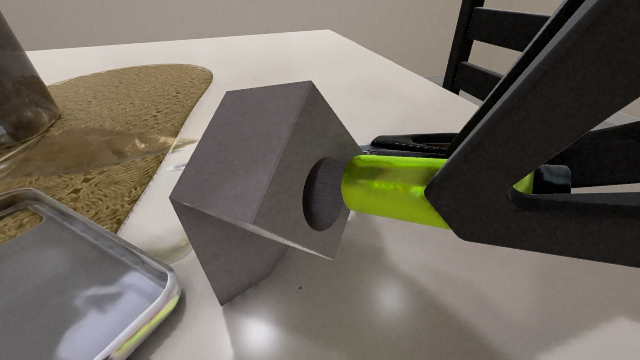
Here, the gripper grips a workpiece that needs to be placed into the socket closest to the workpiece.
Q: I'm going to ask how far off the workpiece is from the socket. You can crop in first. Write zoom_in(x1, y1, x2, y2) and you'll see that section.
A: zoom_in(240, 90, 450, 300)
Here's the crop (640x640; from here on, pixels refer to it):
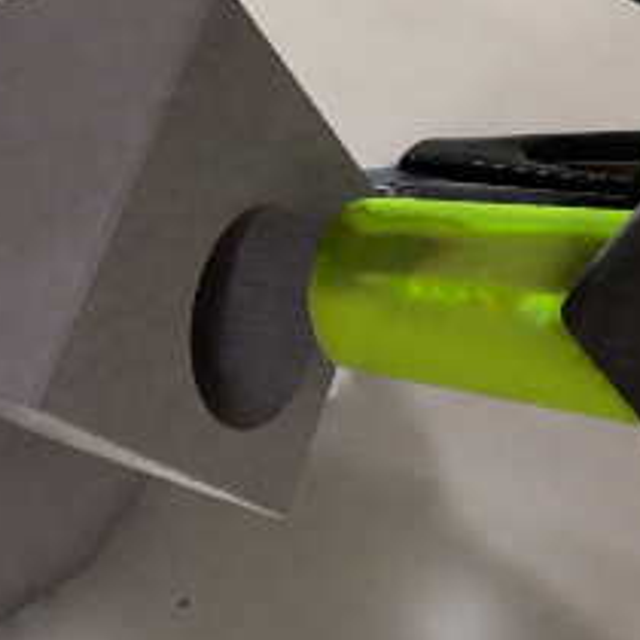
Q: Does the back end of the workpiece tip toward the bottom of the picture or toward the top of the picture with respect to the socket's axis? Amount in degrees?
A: Up, 1 degree
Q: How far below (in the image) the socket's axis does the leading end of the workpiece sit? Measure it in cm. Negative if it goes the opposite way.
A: -0.46
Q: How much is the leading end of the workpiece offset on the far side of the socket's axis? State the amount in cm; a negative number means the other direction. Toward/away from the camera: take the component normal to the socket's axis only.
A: 0.94
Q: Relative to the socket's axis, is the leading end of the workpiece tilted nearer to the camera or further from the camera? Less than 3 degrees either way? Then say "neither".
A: neither
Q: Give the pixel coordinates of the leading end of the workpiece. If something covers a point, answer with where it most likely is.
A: (347, 282)
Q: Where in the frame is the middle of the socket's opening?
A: (264, 317)
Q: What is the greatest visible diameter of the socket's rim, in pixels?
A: 232 px
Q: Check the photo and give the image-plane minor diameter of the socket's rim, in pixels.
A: 129 px
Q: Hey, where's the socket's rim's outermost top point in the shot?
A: (281, 203)
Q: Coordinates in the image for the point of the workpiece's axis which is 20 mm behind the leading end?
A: (549, 307)
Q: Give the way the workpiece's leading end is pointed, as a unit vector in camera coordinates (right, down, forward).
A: [-0.80, -0.10, 0.59]
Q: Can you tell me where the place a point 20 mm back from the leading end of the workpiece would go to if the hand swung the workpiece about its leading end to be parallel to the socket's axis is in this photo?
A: (549, 310)
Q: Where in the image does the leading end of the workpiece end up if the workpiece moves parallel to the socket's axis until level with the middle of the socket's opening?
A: (321, 278)
